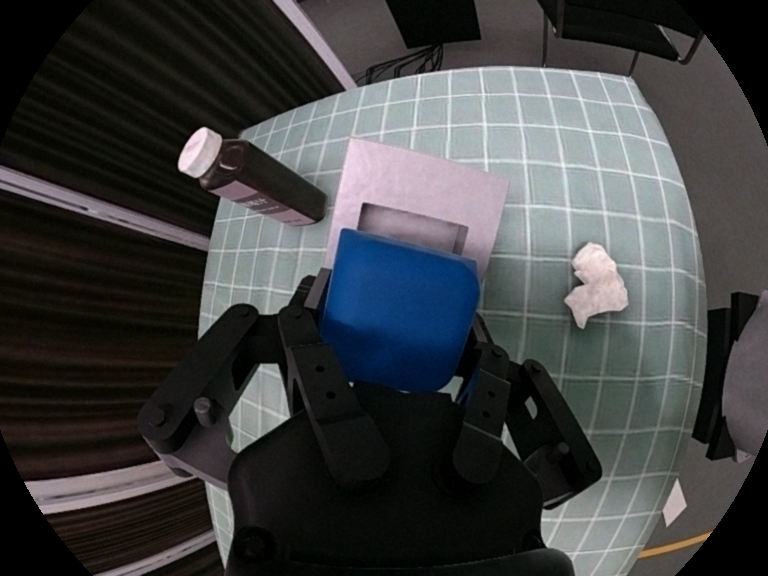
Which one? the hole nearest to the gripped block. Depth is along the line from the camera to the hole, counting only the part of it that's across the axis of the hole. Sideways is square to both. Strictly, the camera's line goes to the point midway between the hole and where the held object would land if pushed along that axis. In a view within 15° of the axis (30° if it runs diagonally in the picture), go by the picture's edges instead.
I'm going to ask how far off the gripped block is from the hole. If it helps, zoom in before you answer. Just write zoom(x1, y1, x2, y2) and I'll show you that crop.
zoom(240, 120, 510, 390)
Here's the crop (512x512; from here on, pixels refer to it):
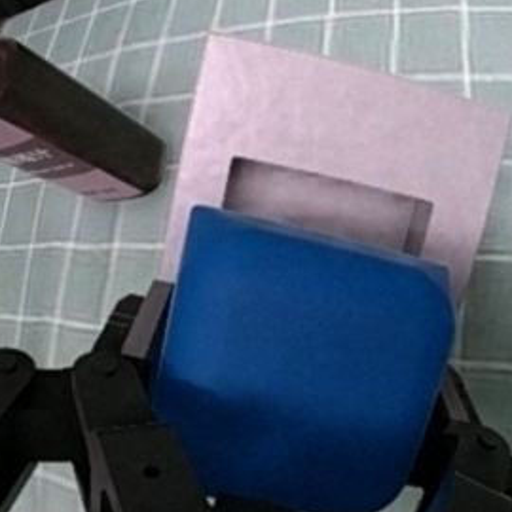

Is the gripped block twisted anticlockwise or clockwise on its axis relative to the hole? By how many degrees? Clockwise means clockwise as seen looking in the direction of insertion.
1.7° clockwise

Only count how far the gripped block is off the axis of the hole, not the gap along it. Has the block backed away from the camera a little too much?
Yes

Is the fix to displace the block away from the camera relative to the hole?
No

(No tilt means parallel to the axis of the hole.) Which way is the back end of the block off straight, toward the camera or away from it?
Toward the camera, by 7.7°.

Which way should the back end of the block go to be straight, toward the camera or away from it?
Away from the camera, by 7.7°.
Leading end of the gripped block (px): (282, 331)
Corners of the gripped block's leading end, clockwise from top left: (202, 204), (406, 254), (353, 443), (160, 405)
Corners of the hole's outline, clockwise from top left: (232, 155), (434, 202), (381, 385), (193, 355)
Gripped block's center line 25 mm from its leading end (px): (290, 353)
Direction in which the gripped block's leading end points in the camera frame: [-0.07, -0.20, 0.98]
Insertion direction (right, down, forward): [-0.08, -0.34, 0.94]
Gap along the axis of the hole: 19 mm
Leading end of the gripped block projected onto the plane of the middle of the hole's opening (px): (276, 311)
